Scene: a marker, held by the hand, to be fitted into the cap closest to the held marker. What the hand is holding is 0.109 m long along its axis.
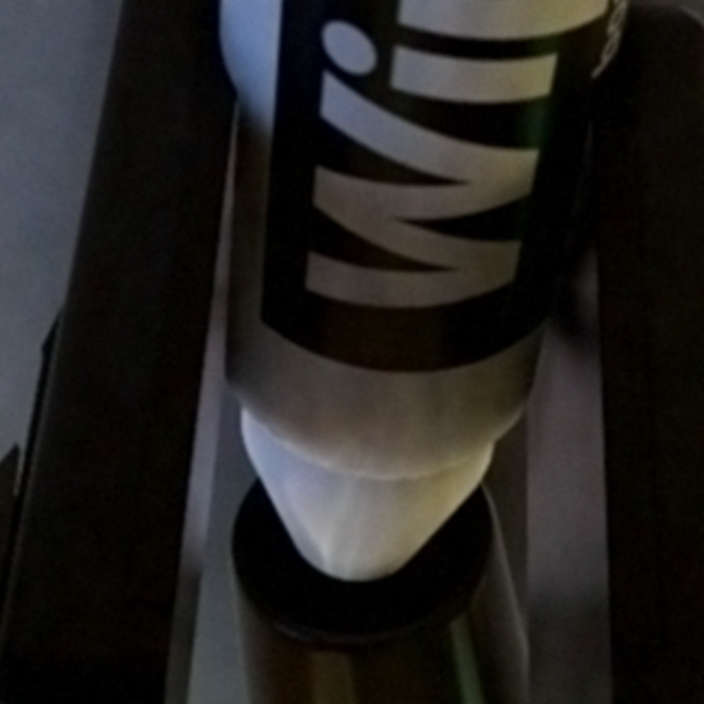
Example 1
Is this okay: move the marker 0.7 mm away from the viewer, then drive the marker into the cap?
No. Tilt the marker's rear end 10° to the left and 7° away from the viewer, pivoting on its leading end. Then make that move, and slide it straight in.
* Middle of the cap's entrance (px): (361, 529)
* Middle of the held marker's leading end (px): (355, 520)
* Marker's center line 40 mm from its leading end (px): (417, 34)
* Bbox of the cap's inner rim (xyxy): [243, 435, 481, 634]
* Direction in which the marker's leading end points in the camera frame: [-0.06, 0.77, 0.63]
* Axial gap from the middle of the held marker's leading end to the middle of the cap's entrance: 1.8 mm
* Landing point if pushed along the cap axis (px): (358, 539)
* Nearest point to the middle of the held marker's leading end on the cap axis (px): (358, 510)
